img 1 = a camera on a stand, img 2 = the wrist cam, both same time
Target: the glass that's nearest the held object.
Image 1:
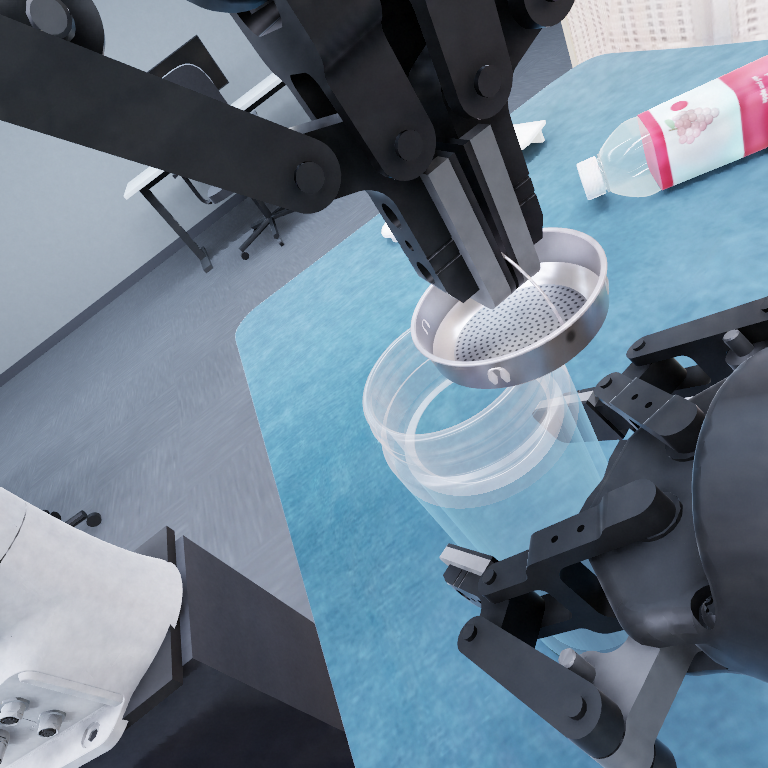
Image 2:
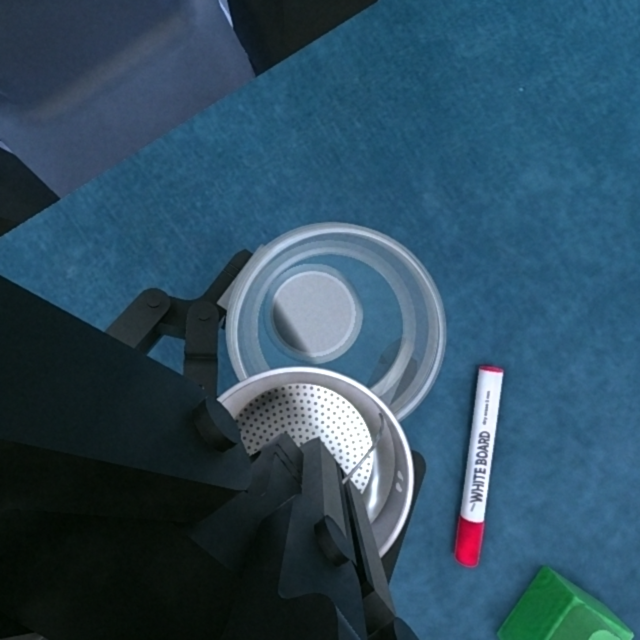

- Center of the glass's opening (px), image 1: x=441, y=364
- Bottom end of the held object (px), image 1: x=518, y=331
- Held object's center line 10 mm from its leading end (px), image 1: x=506, y=304
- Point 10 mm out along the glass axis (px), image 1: x=428, y=343
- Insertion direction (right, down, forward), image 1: [0.49, 0.65, 0.58]
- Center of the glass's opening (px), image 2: x=339, y=334
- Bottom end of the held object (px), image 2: x=298, y=457
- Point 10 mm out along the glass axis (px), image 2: x=343, y=337
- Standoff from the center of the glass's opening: 13.0 mm
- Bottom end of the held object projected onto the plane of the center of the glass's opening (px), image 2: x=297, y=440
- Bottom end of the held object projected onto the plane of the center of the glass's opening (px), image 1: x=534, y=364
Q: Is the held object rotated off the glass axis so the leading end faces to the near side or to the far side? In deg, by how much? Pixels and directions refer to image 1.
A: Far side, 1°
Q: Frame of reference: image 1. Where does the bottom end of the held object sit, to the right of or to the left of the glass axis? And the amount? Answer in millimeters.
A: Right, 24.2 mm
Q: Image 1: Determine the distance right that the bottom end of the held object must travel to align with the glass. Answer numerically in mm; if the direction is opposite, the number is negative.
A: -24.2
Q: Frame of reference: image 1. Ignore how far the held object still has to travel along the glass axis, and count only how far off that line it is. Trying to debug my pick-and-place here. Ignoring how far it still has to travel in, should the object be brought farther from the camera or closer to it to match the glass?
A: Farther
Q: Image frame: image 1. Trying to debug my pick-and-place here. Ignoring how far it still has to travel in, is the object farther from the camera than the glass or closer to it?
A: Closer
